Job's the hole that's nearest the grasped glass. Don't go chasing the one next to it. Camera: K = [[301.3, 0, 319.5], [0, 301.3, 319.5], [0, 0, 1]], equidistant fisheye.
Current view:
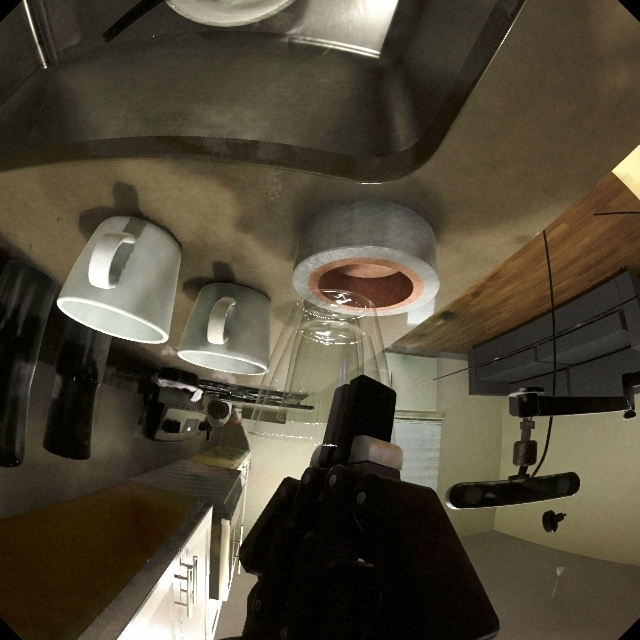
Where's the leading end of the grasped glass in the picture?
(334, 305)
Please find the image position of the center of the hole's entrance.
(365, 289)
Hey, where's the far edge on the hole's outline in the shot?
(362, 307)
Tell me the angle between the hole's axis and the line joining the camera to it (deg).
63
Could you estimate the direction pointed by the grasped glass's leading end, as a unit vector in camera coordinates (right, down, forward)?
[0.09, -0.93, 0.35]
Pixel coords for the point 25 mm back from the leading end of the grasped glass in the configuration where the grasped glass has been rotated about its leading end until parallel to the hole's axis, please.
(330, 347)
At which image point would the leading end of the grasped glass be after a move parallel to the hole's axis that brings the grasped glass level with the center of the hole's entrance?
(336, 280)
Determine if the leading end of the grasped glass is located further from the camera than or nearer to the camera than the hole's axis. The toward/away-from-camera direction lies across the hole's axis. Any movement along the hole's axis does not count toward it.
nearer
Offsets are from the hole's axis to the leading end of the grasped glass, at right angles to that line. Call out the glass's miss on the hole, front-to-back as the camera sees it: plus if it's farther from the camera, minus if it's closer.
-9.6 mm
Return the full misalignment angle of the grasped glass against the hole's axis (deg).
0
